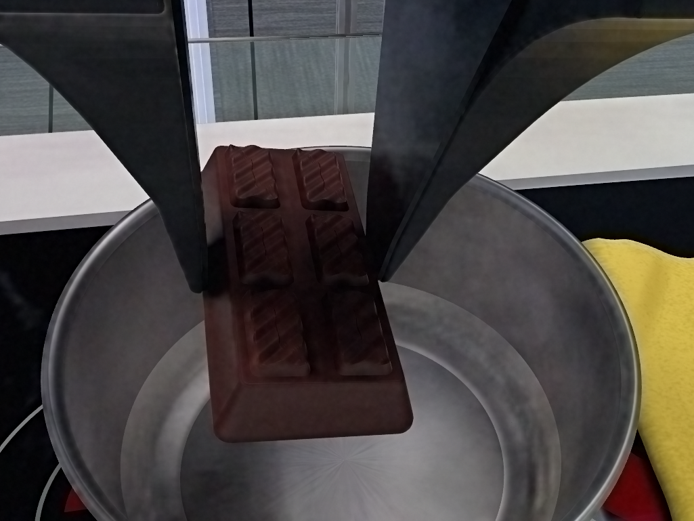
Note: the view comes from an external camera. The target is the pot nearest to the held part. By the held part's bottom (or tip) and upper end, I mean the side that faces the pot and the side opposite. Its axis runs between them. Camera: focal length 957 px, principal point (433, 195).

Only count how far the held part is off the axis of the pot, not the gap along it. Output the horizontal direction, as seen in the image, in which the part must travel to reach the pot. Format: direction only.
right
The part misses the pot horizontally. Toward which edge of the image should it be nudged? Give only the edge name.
right
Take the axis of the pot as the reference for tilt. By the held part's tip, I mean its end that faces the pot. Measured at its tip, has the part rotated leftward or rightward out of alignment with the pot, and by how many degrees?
Leftward, 8°
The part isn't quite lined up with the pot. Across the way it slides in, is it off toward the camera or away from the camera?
away
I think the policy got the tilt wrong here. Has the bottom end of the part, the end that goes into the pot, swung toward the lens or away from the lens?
toward
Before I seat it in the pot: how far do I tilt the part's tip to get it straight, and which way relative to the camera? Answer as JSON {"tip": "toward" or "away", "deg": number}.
{"tip": "away", "deg": 3}
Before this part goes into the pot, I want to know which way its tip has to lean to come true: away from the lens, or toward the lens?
Away from the lens
